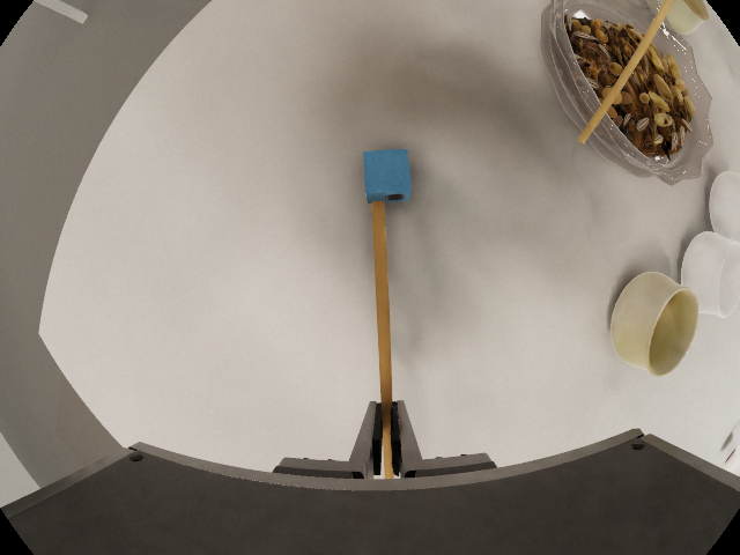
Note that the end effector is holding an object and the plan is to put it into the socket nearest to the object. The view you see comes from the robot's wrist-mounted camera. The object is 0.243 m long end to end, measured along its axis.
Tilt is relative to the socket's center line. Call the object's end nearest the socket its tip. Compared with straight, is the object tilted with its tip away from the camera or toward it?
It's tilted with its tip toward the camera.

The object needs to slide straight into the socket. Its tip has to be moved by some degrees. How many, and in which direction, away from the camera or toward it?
3.3 degrees, away from the camera.

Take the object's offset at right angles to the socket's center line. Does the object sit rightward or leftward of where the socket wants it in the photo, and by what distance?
Leftward, 9.3 mm

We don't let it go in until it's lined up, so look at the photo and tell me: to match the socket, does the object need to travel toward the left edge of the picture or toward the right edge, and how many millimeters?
Toward the right edge, 9.3 mm
